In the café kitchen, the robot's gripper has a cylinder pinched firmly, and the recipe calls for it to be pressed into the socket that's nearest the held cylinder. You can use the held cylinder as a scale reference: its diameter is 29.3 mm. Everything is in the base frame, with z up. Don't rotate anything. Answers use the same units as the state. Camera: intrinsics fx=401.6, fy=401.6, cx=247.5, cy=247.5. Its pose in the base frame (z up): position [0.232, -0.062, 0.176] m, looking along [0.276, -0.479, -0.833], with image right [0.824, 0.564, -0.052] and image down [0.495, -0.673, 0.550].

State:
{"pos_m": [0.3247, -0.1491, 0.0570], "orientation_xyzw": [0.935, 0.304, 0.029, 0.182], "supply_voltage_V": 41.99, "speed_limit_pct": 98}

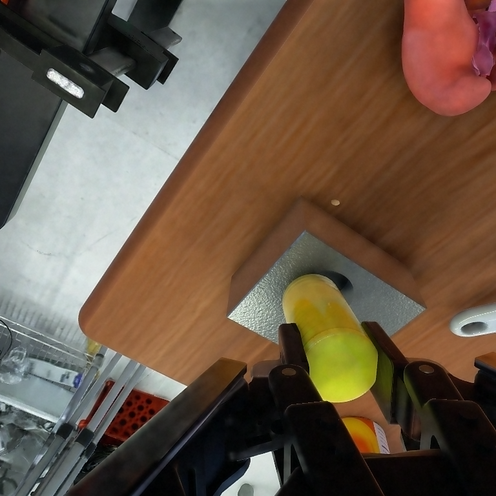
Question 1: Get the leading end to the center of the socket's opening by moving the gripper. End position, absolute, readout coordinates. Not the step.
[0.3301, -0.1459, 0.0516]
